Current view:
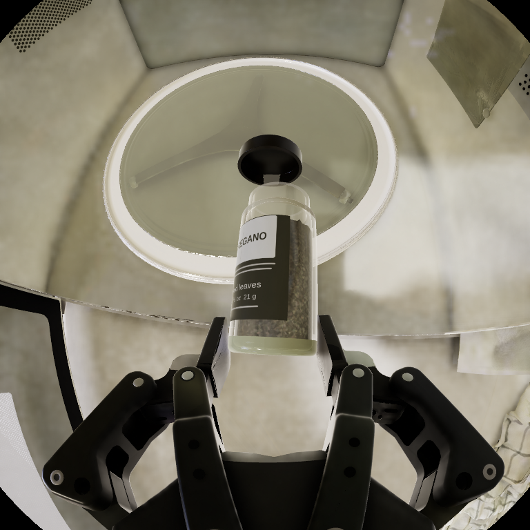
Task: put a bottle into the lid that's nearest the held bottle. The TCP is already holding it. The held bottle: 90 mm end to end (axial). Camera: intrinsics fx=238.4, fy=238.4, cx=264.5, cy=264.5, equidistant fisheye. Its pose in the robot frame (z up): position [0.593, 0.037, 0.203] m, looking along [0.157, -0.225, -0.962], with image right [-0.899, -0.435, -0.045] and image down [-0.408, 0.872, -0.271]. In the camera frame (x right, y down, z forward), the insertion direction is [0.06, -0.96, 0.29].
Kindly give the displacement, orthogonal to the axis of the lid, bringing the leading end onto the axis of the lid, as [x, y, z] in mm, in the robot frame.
[7.0, 2.9, -2.1]
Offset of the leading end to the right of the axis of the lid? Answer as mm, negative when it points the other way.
7
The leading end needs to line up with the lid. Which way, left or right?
left
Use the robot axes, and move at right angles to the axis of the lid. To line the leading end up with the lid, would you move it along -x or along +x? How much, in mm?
+x, 7 mm
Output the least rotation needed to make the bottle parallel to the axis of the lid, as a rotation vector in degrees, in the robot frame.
[-4, -2, 0]
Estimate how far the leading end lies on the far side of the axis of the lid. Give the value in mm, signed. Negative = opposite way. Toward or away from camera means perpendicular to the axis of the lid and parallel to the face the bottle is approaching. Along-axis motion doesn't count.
-2
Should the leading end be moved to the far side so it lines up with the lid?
yes
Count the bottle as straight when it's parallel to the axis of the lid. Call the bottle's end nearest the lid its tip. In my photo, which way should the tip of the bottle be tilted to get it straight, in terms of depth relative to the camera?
Toward the camera
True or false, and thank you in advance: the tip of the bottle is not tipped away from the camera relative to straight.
False
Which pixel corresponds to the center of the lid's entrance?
[269, 168]
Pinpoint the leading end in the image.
[279, 201]
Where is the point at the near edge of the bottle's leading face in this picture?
[281, 181]
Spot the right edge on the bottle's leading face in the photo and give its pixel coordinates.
[309, 203]
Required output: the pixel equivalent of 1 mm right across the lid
1.5
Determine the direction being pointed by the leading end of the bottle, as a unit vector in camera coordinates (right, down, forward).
[0.06, -0.93, 0.36]
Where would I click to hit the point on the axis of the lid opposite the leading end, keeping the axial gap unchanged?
[267, 202]
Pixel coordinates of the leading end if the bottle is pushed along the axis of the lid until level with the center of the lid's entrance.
[280, 166]
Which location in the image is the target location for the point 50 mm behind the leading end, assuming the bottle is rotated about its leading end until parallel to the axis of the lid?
[275, 280]
